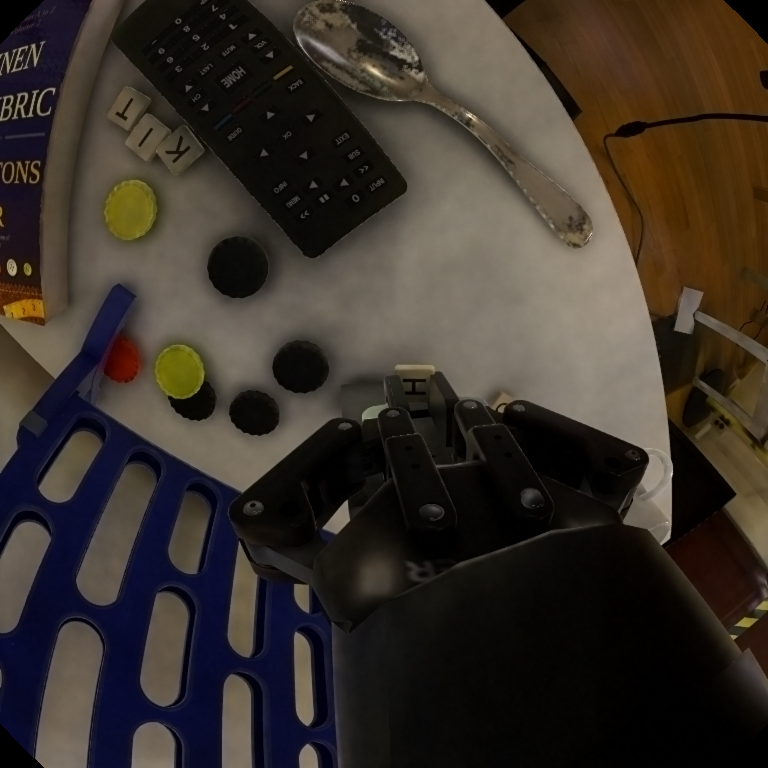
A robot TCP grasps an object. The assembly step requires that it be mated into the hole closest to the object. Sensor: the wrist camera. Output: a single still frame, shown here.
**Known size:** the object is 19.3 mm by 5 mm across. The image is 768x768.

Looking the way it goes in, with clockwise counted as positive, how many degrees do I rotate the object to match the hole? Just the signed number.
-12.0
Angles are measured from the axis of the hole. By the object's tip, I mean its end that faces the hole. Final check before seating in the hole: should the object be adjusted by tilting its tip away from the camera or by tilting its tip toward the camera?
It should be adjusted by tilting its tip 3.2° away from the camera.
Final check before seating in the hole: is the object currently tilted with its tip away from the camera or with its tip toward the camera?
It is tilted with its tip 3.2° toward the camera.
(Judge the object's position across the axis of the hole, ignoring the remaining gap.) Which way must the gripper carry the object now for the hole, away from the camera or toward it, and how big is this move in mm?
Away from the camera, 1.7 mm.
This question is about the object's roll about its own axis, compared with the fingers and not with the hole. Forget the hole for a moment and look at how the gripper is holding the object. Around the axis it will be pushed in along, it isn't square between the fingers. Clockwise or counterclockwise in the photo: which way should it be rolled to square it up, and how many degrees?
counterclockwise, 10.4 degrees
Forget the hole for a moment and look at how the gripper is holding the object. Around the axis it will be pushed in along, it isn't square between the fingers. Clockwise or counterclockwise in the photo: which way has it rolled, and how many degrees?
clockwise, 10.4 degrees
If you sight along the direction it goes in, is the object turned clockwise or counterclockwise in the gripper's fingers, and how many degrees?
Clockwise, 10.4 degrees
